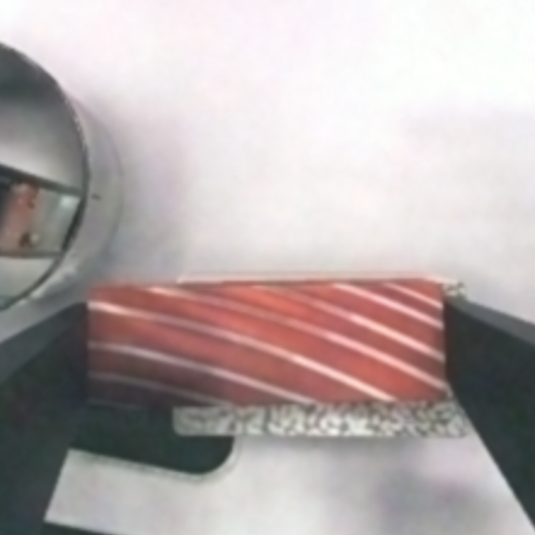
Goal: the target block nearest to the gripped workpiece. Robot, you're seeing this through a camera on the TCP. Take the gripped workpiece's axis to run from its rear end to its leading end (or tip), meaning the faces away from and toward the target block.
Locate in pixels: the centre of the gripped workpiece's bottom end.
[263, 334]
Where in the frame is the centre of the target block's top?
[319, 358]
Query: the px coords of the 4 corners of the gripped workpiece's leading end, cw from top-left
[98, 282], [422, 276], [425, 384], [98, 393]
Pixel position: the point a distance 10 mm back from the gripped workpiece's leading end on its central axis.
[269, 343]
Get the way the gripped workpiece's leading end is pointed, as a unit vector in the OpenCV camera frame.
[-0.05, 0.05, 1.00]
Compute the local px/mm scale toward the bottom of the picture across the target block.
4.2
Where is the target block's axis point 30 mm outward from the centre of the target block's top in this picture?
[345, 402]
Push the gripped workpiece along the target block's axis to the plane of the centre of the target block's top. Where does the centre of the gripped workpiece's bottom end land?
[262, 329]
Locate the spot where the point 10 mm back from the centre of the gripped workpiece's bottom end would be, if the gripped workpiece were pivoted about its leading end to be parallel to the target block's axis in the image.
[265, 343]
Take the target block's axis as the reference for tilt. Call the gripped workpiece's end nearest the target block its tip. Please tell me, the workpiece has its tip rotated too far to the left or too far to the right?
Too far to the left.
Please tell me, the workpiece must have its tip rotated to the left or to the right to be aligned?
To the right.
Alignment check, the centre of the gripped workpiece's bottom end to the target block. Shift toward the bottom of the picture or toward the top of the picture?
down
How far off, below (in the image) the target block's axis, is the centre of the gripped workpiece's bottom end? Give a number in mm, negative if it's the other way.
-6.8
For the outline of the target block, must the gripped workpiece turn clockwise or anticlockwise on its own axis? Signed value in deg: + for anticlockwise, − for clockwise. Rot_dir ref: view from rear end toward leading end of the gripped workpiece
-0.6
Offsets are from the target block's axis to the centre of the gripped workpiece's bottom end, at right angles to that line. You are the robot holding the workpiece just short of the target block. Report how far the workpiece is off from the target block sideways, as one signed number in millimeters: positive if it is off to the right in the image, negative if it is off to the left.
-13.5 mm
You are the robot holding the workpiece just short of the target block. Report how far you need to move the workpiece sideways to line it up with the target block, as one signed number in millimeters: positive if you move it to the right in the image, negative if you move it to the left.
+13.5 mm
